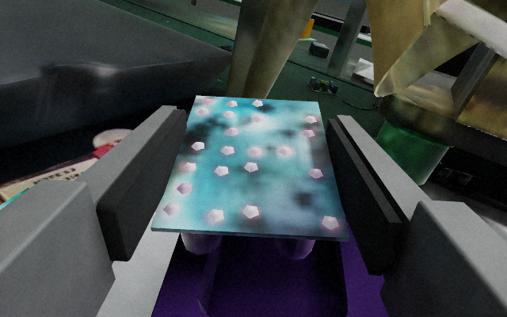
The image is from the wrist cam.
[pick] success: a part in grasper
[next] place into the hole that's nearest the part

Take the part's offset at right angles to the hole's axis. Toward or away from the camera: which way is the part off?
Away from the camera

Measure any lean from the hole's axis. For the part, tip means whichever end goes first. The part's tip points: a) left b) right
a

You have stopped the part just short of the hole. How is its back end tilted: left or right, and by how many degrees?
Right, 8°

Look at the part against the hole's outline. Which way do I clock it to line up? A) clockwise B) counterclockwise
A

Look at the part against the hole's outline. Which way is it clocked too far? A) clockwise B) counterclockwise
B

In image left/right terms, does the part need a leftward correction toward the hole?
No

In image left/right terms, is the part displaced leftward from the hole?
Yes
